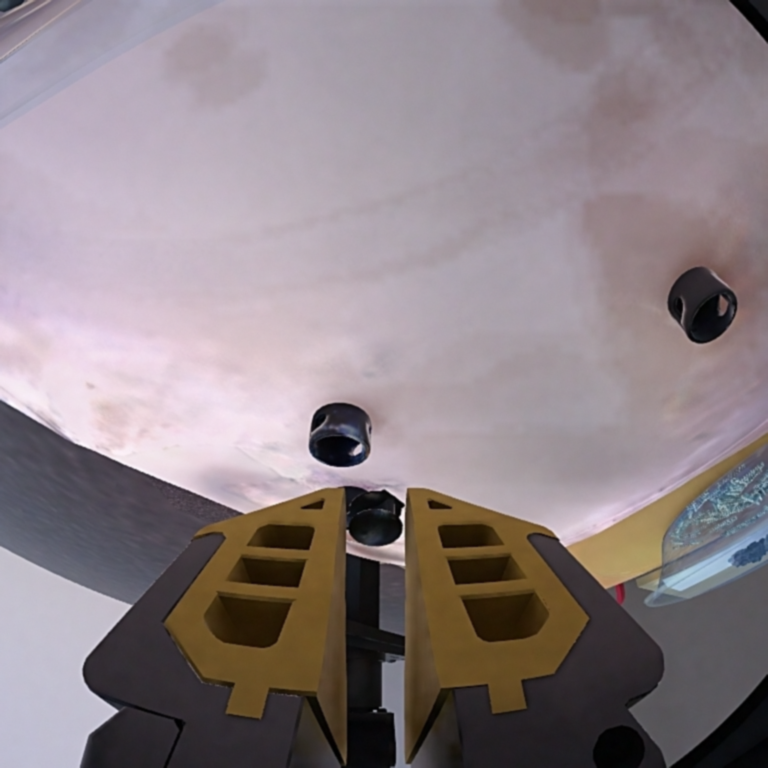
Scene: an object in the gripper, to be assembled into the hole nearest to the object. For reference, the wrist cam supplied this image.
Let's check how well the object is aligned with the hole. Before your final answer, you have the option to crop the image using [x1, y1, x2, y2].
[290, 380, 490, 580]
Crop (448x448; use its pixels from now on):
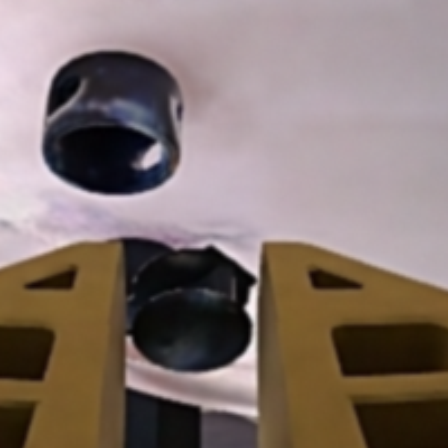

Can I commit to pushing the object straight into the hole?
Not yet. Tilt the object's rear end 16° away from the viewer, pivoting on its leading end. Move the object 10 mm to the left and 6 mm toward the viewer. Then guide it straight in.
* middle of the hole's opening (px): (110, 160)
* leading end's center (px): (191, 287)
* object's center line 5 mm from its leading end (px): (191, 320)
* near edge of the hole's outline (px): (109, 125)
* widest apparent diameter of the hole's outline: 114 px
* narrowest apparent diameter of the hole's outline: 65 px
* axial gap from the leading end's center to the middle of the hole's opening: 13 mm
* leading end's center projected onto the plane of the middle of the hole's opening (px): (193, 192)
